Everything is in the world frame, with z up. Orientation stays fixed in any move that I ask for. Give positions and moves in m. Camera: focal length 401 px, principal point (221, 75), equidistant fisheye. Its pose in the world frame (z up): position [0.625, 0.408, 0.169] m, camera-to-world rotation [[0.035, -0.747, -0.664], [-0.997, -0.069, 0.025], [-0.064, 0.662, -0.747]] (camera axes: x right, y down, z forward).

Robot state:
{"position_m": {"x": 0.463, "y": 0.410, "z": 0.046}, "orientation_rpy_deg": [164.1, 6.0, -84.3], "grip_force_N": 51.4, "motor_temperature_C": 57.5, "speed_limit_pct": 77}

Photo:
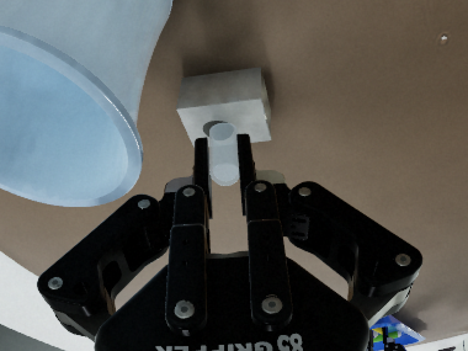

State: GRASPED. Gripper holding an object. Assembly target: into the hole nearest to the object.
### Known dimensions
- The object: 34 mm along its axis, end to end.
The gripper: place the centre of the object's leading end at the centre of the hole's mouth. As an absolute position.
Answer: {"x": 0.462, "y": 0.413, "z": 0.043}

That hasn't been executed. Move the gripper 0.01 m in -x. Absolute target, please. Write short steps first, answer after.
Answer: Now at {"x": 0.463, "y": 0.410, "z": 0.046}
Move by {"x": -0.010, "y": 0.000, "z": 0.000}
x: 0.463 - 0.010 = 0.453
y: 0.410 + 0.000 = 0.410
z: 0.046 + 0.000 = 0.046
Final answer: {"x": 0.453, "y": 0.410, "z": 0.046}
